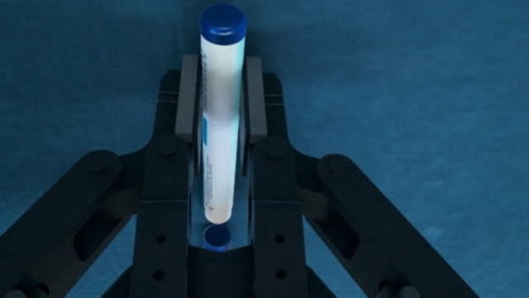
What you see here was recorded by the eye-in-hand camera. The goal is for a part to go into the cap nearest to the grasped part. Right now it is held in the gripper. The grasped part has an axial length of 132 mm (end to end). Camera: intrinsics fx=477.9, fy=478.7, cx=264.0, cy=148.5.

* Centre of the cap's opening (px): (217, 235)
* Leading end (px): (217, 223)
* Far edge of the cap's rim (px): (217, 224)
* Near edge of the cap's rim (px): (216, 246)
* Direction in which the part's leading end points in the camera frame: [-0.09, 0.61, 0.79]
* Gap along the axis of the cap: 7.5 mm
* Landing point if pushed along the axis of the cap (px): (217, 231)
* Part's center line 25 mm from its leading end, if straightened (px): (218, 194)
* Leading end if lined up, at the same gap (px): (217, 227)
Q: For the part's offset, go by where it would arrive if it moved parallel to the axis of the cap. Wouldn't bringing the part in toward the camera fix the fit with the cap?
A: Yes
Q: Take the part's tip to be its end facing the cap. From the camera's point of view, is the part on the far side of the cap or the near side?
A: The far side
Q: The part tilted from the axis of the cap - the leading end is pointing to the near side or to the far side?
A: Far side
